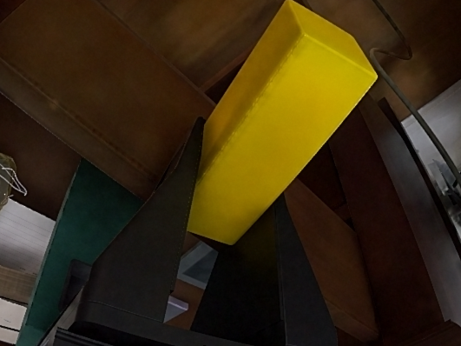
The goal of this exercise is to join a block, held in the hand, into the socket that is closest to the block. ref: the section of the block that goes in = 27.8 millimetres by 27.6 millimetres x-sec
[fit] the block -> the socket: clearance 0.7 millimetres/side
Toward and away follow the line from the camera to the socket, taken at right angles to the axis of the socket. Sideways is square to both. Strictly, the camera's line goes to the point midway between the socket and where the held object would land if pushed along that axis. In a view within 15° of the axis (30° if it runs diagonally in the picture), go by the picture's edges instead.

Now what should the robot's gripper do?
Shift the block 13 mm left and 13 mm to the near side. Then slide it straight in.
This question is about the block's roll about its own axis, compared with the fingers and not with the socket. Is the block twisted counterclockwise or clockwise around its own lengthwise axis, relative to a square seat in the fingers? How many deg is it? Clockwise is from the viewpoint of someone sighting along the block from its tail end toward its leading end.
1.0° counterclockwise
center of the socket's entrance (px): x=95, y=294
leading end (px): x=201, y=208
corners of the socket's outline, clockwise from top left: x=73, y=260, x=127, y=279, x=118, y=329, x=59, y=310
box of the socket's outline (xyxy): [59, 260, 127, 329]
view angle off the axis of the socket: 31.5°
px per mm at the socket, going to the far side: 1.7
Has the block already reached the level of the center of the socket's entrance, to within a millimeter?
no
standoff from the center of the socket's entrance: 74 mm
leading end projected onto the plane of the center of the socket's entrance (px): x=130, y=293
